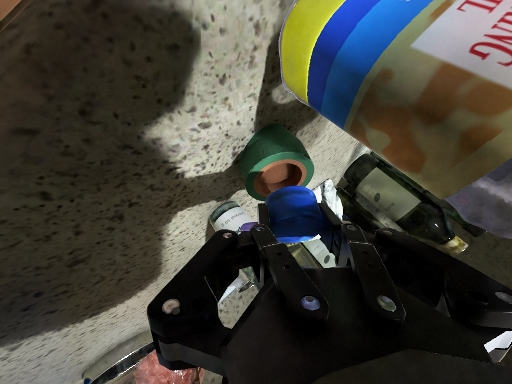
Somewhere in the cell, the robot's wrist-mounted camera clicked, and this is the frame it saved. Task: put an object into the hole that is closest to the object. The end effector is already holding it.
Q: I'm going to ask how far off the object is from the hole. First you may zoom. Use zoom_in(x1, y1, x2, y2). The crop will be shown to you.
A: zoom_in(190, 80, 350, 240)
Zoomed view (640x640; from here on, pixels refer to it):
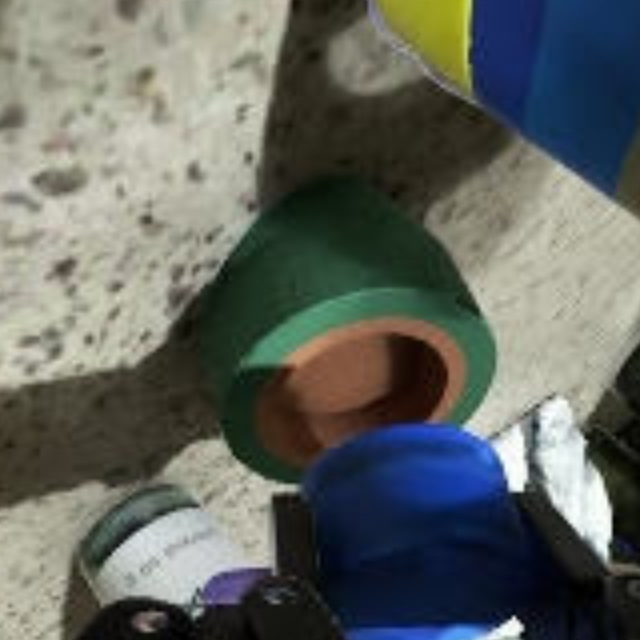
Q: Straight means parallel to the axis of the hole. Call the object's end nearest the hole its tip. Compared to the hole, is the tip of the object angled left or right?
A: Right.
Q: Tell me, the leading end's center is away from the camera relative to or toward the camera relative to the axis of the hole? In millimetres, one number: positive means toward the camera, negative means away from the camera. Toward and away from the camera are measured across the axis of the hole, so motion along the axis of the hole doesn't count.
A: +10.9
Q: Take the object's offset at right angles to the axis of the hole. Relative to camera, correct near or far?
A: Far
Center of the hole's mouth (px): (360, 401)
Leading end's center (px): (398, 486)
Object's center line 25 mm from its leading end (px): (420, 597)
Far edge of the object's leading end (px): (417, 537)
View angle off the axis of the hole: 50.9 degrees
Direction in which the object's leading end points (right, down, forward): [-0.06, -0.78, 0.62]
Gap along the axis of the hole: 33.2 mm
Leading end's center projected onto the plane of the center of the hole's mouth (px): (354, 371)
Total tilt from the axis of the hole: 8.3 degrees
